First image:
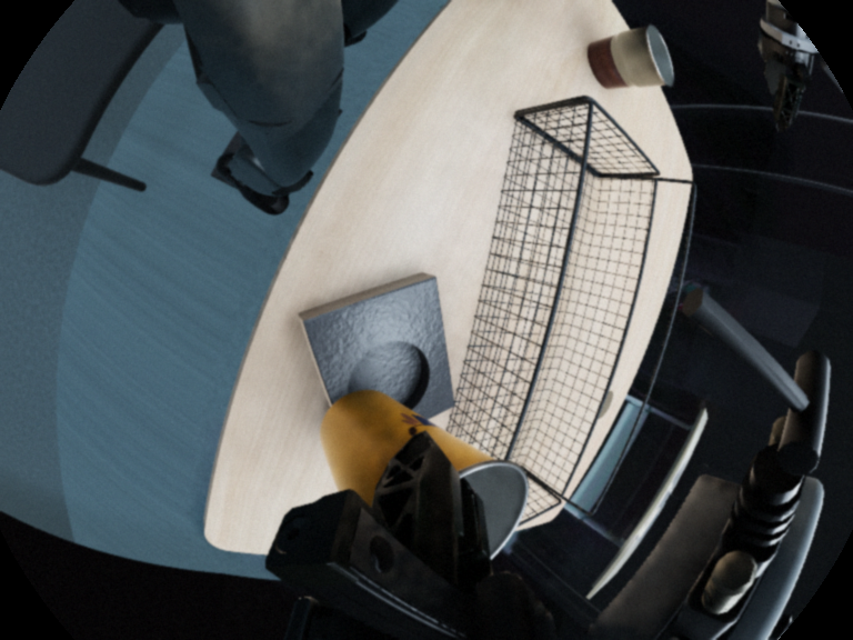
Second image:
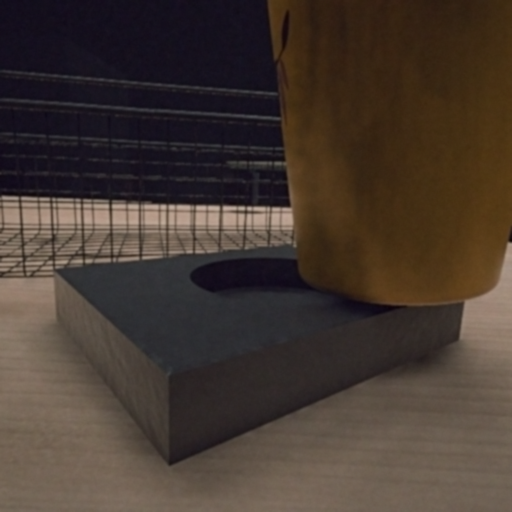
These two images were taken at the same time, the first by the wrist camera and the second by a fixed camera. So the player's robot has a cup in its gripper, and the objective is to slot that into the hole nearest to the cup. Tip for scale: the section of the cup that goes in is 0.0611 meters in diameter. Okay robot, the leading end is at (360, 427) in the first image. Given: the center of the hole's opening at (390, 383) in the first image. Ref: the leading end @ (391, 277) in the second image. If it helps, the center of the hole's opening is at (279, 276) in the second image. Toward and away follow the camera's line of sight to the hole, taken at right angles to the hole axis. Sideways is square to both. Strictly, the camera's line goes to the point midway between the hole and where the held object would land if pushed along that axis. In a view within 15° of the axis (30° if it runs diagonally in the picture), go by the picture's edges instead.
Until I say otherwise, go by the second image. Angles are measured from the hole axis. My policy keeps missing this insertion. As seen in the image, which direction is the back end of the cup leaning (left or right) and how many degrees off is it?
Left, 4 degrees
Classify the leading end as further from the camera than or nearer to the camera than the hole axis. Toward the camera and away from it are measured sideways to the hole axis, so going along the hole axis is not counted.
Nearer
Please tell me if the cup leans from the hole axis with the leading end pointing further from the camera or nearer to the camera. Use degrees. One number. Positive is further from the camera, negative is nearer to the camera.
1
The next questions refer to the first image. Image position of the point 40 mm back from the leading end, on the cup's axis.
(385, 459)
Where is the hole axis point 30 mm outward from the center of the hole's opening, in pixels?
(411, 404)
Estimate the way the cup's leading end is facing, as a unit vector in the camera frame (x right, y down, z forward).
[-0.53, -0.20, 0.82]
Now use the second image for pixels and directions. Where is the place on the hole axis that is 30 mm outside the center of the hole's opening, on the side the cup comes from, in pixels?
(283, 188)
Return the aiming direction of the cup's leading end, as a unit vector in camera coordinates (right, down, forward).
[0.04, 0.98, 0.21]
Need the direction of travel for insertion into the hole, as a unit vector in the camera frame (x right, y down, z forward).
[-0.04, 0.98, 0.20]
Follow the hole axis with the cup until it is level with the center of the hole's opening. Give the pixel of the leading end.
(390, 289)
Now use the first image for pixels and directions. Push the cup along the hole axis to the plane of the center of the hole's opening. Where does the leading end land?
(358, 425)
